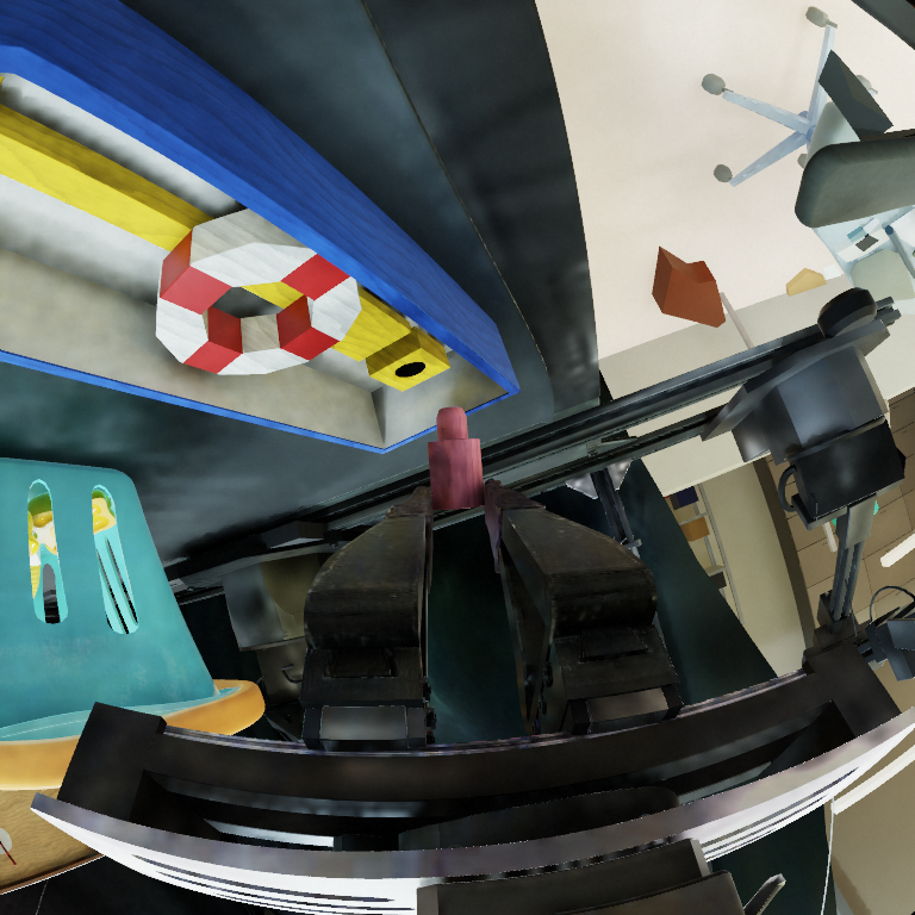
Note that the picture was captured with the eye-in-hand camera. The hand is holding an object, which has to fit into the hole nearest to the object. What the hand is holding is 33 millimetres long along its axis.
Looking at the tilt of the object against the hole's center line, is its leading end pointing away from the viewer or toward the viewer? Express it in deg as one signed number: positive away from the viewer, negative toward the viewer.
-13

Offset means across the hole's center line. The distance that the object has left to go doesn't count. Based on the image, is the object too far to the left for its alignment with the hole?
No

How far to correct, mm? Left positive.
9.5 mm

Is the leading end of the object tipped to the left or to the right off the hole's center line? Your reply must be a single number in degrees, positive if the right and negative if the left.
12

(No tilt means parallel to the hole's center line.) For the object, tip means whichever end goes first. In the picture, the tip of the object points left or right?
right

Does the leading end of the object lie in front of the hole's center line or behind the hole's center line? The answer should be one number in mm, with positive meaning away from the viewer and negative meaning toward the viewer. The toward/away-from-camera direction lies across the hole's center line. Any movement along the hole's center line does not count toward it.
-3.4

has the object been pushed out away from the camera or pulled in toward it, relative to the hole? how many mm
pulled in toward the camera, 3.4 mm

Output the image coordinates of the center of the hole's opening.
[411, 371]

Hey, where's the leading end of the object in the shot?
[450, 408]

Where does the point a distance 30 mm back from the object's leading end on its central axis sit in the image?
[457, 498]

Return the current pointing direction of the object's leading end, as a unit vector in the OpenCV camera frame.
[-0.08, -1.00, 0.04]

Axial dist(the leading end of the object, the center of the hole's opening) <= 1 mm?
No

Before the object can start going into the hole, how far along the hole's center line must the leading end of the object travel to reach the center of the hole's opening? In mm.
19.2 mm

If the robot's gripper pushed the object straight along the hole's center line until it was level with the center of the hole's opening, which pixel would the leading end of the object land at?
[435, 360]

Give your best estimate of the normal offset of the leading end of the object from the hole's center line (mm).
10.1 mm
